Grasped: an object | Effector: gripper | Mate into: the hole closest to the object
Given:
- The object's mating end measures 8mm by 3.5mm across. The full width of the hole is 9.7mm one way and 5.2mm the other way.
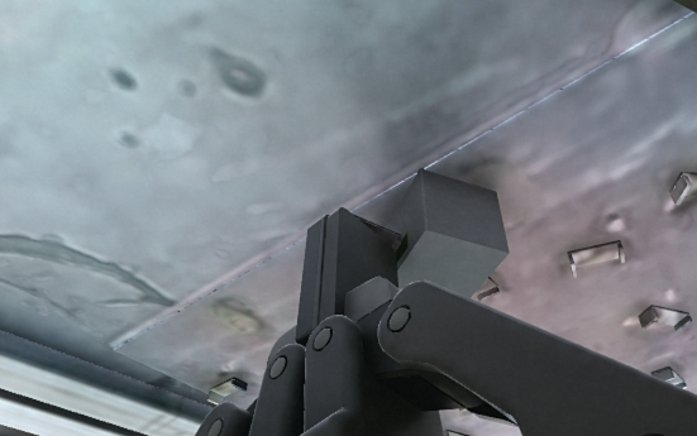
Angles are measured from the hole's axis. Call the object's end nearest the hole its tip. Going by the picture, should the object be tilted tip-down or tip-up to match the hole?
tip-up

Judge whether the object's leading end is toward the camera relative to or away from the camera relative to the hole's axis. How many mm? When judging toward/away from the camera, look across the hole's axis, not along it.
toward, 3.5 mm

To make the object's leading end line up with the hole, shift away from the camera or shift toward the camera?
away

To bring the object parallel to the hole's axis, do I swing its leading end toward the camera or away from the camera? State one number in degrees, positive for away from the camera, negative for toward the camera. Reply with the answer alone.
5

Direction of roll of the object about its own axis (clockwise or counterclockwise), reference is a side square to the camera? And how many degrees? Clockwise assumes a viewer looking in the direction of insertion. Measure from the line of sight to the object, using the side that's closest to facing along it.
clockwise, 35°

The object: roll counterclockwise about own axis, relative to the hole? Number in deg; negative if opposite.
9

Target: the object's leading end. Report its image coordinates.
x=395, y=248

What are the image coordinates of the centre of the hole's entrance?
x=400, y=250

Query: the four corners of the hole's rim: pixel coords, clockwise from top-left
x=407, y=232, x=407, y=246, x=393, y=268, x=392, y=254

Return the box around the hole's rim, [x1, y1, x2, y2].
[392, 232, 407, 268]

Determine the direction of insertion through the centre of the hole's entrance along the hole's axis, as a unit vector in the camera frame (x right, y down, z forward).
[0.93, 0.25, 0.27]

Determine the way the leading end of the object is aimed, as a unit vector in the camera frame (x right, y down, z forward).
[0.91, 0.39, 0.17]

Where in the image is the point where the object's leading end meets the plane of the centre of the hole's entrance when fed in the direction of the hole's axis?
x=404, y=251
